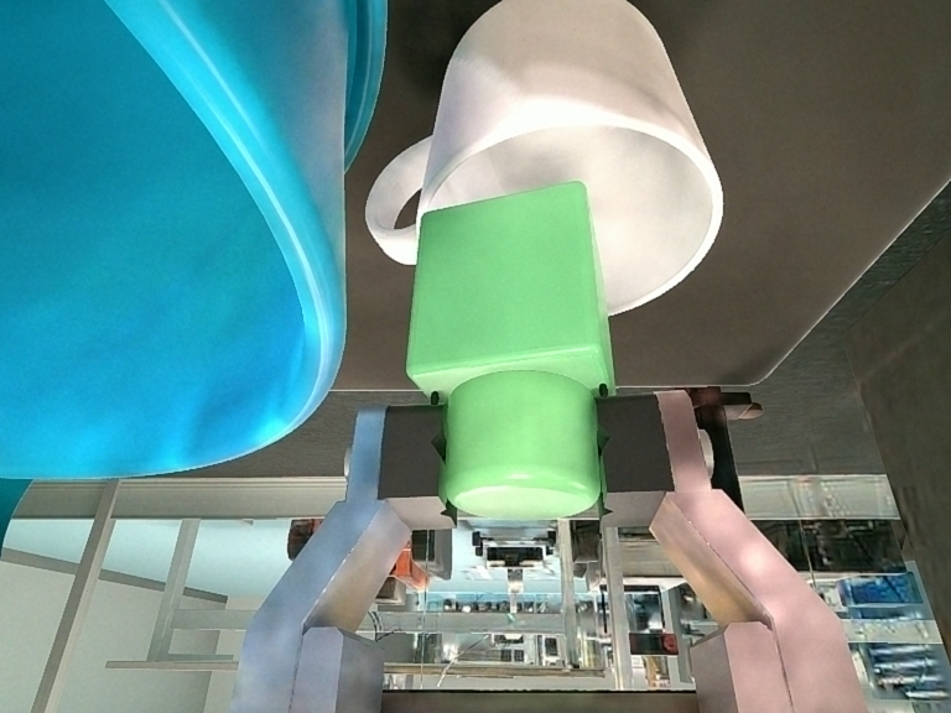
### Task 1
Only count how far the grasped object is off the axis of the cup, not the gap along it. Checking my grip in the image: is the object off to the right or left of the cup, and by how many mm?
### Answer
Left, 9.2 mm
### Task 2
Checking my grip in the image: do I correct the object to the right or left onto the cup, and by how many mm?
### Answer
Right, 9.2 mm
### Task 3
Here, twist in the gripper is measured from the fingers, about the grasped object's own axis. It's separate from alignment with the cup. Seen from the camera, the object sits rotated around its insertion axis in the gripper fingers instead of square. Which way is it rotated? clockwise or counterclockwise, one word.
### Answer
counterclockwise
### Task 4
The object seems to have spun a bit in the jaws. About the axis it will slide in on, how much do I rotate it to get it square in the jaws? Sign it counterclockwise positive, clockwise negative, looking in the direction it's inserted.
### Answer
-10°
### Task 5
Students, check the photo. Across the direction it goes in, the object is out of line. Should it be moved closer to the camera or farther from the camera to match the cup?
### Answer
Farther
